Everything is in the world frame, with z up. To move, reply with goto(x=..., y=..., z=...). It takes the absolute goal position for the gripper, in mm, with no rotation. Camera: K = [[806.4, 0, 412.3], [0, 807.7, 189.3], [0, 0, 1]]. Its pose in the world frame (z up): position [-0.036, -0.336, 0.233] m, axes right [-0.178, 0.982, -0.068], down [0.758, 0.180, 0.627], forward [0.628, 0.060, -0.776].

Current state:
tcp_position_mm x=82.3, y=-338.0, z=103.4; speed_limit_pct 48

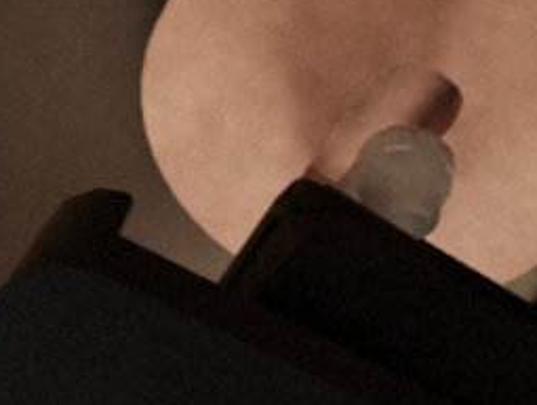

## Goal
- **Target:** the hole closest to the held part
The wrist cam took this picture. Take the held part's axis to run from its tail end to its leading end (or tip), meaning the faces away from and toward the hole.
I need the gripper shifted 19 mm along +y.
goto(x=82.3, y=-319.0, z=103.4)
